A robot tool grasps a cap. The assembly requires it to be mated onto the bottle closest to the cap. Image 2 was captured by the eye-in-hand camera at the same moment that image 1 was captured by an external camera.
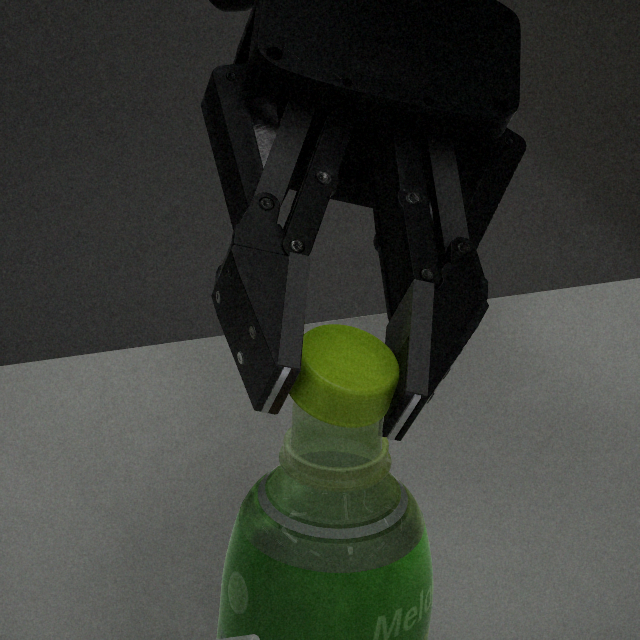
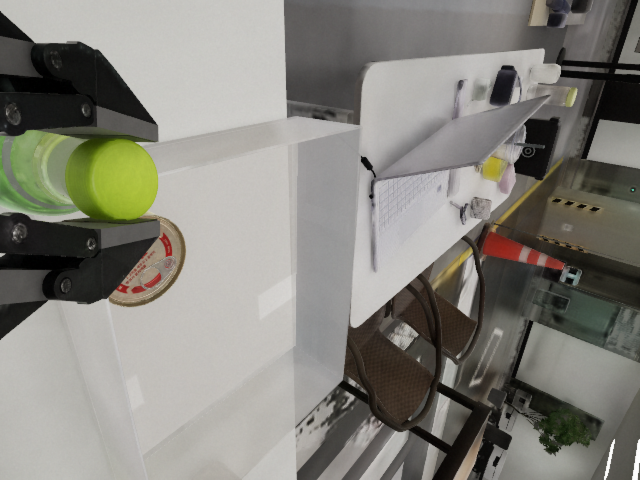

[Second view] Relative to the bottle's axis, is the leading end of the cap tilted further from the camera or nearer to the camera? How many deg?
nearer, 6 degrees
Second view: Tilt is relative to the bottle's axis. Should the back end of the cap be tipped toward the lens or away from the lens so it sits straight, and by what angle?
Toward the lens, 6°
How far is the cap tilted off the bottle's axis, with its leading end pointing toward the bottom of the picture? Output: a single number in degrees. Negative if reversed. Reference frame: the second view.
15
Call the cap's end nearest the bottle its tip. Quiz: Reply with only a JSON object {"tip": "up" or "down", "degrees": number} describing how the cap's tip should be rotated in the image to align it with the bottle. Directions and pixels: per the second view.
{"tip": "up", "degrees": 15}
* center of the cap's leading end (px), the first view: (337, 389)
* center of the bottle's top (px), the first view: (338, 410)
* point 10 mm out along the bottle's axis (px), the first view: (340, 379)
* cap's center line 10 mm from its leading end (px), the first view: (347, 363)
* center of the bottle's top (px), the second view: (96, 174)
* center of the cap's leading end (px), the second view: (105, 179)
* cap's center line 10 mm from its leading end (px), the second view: (123, 180)
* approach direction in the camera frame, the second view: [-0.78, -0.30, 0.55]
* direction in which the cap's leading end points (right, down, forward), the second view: [-0.90, -0.08, 0.43]
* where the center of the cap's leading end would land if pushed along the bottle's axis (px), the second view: (96, 175)
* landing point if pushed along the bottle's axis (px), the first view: (336, 410)
